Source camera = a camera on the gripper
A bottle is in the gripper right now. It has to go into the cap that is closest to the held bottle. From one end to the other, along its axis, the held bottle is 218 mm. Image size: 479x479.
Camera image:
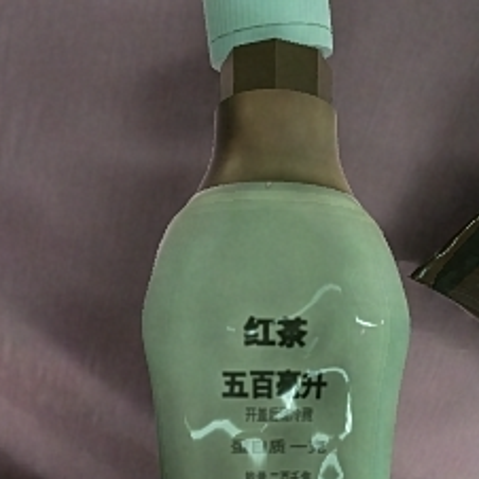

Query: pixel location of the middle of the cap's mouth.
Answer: [272, 60]
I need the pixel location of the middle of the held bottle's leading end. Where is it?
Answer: [276, 68]
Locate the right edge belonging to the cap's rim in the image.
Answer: [325, 53]
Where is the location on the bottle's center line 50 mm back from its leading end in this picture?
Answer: [274, 288]
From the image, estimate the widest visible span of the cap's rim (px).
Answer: 106 px
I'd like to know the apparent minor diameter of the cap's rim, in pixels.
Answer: 22 px
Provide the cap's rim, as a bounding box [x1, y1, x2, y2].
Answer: [220, 46, 325, 72]
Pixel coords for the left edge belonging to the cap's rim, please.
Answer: [219, 66]
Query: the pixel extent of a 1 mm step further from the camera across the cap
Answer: 0.8
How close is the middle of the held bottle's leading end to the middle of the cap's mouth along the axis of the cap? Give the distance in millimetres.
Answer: 5 mm
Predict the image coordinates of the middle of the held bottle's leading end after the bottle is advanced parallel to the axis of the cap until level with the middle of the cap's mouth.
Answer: [273, 44]
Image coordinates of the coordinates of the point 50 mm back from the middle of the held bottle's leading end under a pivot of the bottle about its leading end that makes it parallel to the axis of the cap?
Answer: [299, 286]
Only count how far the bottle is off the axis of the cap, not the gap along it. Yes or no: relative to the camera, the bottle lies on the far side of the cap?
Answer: No
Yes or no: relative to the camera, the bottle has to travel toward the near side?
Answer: No
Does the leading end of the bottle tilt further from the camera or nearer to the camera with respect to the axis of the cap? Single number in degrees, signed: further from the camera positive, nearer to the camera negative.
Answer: 16
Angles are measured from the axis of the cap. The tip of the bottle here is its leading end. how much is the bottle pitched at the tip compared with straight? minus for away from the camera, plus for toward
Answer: -16°
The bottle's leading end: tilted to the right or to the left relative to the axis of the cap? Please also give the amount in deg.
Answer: right, 7°
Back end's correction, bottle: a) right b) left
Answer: a
